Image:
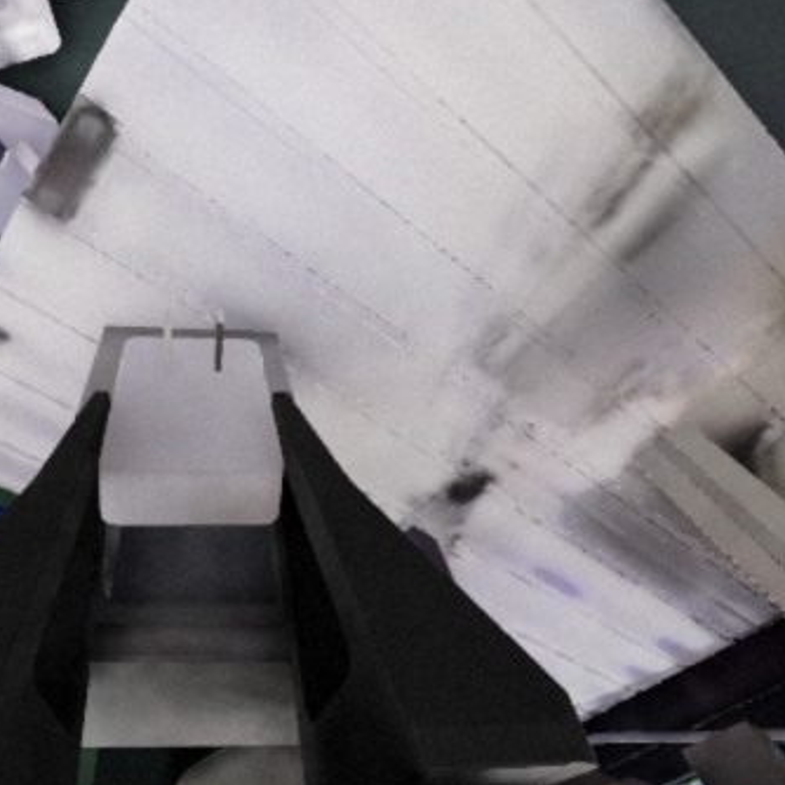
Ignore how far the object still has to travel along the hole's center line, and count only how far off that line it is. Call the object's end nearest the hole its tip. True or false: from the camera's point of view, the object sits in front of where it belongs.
False

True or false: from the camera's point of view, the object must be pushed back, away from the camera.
False

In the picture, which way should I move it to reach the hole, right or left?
right

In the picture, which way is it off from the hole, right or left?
left
